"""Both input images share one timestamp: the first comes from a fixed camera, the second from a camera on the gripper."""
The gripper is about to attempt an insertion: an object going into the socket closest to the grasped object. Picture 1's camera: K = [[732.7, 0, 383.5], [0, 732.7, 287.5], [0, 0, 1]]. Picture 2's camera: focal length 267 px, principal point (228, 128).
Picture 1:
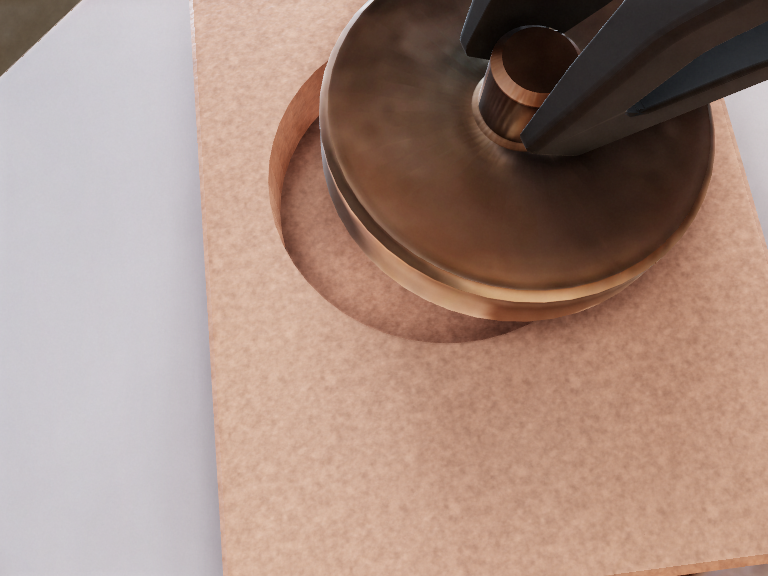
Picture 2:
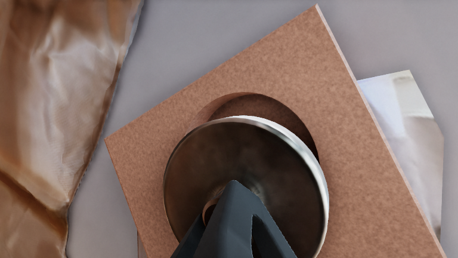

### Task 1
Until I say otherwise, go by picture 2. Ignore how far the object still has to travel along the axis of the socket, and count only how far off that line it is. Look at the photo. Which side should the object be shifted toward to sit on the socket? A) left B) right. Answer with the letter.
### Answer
A
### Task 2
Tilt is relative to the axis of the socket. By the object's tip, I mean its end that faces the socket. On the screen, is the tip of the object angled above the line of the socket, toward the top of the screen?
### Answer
Yes
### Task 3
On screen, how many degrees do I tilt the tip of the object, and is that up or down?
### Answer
3°, down
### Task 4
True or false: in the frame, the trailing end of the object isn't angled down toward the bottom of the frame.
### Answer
False
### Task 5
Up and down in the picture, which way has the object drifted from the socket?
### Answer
Down
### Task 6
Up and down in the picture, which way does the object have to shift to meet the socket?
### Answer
Up
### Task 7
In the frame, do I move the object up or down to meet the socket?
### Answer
up
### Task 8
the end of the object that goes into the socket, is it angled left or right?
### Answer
left
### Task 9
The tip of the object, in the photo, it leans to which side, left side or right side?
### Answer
left
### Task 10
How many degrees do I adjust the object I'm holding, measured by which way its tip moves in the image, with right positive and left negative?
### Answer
3°
